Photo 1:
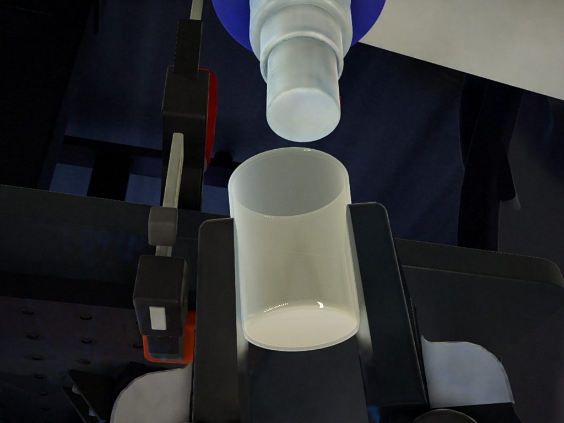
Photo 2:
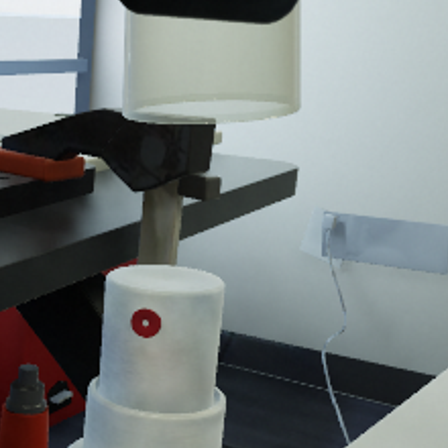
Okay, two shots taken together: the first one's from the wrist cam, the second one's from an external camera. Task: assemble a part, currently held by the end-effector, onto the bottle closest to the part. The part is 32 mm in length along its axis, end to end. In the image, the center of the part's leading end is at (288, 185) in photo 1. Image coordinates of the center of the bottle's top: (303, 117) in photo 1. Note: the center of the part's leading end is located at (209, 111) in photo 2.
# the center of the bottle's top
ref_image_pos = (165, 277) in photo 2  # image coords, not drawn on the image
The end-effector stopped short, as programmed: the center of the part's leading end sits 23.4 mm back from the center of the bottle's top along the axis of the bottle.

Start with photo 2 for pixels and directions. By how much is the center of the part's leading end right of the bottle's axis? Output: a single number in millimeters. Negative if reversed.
4.0
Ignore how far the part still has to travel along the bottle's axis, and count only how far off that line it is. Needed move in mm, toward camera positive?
3.2 mm
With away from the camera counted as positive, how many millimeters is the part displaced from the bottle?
3.2 mm
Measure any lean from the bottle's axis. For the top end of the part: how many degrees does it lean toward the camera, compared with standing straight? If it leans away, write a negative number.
+3°
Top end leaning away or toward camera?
toward
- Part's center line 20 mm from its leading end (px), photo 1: (296, 272)
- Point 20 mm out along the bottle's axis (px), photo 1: (306, 183)
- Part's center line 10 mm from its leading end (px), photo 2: (210, 36)
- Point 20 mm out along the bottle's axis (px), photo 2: (178, 137)
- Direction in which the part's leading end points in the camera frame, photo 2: [0.06, 0.93, 0.37]
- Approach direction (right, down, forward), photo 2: [-0.04, 0.94, 0.34]
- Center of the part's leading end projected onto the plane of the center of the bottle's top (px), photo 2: (193, 273)
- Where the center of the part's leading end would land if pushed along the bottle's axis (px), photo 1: (287, 106)
